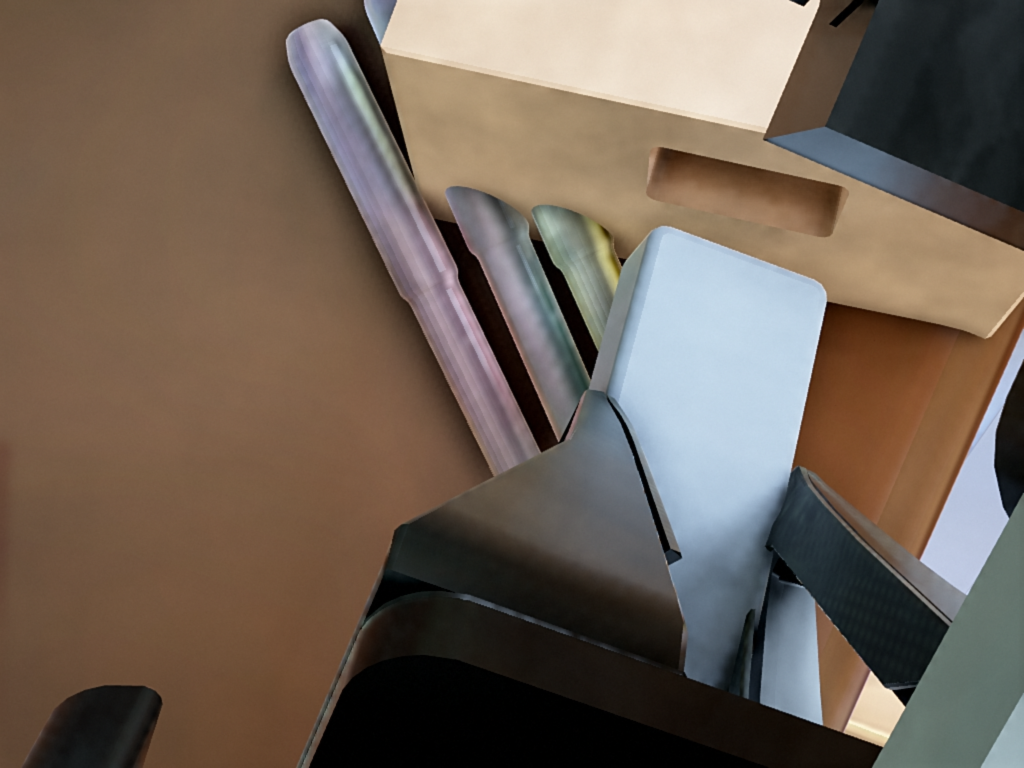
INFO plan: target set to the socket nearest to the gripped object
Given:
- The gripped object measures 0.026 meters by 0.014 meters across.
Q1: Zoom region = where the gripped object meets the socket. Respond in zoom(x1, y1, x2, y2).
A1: zoom(424, 80, 1024, 680)
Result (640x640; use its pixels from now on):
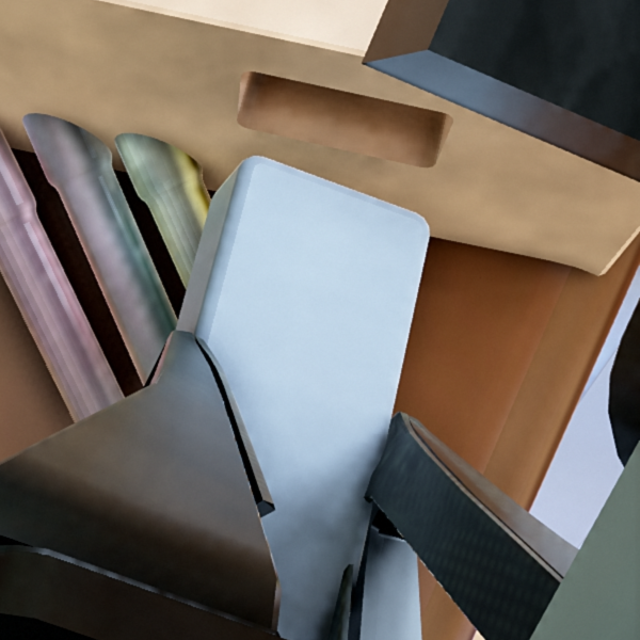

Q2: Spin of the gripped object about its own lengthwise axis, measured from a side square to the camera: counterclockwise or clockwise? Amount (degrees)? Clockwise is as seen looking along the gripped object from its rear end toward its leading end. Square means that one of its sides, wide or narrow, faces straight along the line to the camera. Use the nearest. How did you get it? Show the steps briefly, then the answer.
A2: Across its leading end, its midline runs from (230, 168) to (410, 233)
Square to the camera, that would run from (225, 179) to (419, 223)
So it's rolled about 17° clockwise
Answer: clockwise, 17 degrees

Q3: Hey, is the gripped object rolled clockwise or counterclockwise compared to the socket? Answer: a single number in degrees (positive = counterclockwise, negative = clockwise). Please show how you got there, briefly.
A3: Across its leading end, its midline runs from (230, 168) to (410, 233)
Matched to the socket, that would run from (225, 179) to (419, 223)
So it's rolled about 16° clockwise
Answer: -16

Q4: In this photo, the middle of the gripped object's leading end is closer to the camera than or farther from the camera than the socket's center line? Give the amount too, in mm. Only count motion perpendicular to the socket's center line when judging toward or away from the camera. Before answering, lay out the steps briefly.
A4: Leading end at (321, 201), socket at (340, 120)
Gap along the axis ≈ 9.4 mm
Pushed straight in, it lands at (337, 138)
Its miss has a component of 17.6 px farther from the camera
Scale that way ≈ 3.83 px/mm
Offset = 17.6 / 3.83 = 4.6 mm
Answer: farther, 4.6 mm

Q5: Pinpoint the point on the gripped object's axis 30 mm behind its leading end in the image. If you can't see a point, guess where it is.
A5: (269, 416)

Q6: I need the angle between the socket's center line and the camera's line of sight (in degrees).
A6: 60 degrees

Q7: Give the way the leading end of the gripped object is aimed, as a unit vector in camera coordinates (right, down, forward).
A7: [0.27, -0.91, 0.32]

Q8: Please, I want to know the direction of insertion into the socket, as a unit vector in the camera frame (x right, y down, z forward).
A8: [0.27, -0.91, 0.32]
